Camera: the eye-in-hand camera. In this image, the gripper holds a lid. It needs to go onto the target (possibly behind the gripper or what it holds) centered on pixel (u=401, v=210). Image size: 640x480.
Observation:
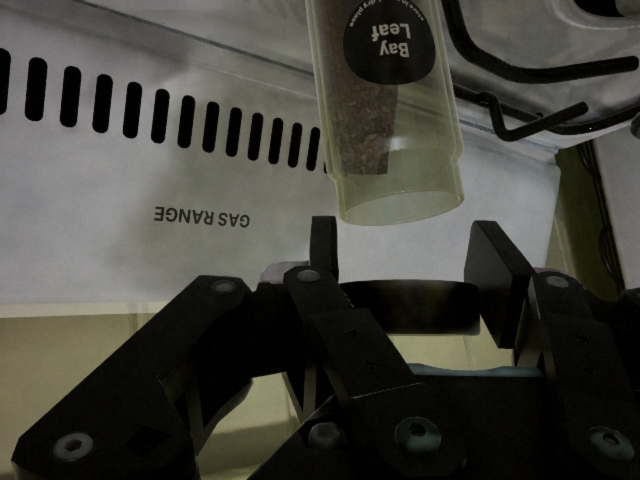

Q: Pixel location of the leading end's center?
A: [402, 287]

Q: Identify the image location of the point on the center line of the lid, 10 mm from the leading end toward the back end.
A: [402, 321]

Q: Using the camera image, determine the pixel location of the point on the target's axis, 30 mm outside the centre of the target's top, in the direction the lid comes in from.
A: [416, 308]

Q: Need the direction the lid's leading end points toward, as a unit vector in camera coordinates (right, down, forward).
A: [0.01, -0.98, 0.18]

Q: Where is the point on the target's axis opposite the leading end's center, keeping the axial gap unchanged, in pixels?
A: [413, 285]

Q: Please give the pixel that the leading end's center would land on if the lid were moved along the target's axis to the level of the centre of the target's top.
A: [391, 212]

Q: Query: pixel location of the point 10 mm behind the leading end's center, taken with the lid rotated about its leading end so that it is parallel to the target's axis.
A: [407, 320]

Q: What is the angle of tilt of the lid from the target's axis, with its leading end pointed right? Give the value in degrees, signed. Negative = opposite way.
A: 7

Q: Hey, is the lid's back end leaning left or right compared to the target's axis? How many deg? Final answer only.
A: left, 7°

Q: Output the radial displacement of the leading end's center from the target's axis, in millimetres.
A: 3 mm
